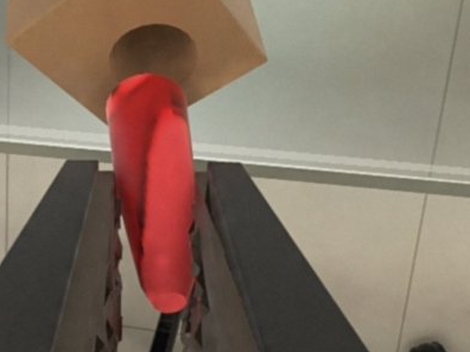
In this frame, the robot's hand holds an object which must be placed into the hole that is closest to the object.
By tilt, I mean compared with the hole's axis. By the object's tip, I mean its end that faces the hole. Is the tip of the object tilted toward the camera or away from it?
away

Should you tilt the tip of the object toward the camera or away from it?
toward

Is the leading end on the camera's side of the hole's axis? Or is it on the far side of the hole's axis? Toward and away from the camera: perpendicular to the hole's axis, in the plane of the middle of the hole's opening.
far side

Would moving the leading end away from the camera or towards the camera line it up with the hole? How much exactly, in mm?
3 mm towards
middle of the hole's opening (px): [153, 60]
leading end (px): [146, 107]
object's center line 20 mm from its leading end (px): [159, 215]
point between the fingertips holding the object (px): [151, 260]
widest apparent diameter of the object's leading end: 81 px
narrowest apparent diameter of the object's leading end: 65 px
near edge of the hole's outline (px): [149, 24]
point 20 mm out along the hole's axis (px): [168, 172]

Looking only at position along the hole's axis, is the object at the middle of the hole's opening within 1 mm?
no
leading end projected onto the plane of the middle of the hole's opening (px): [143, 78]
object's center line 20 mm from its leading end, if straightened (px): [160, 229]
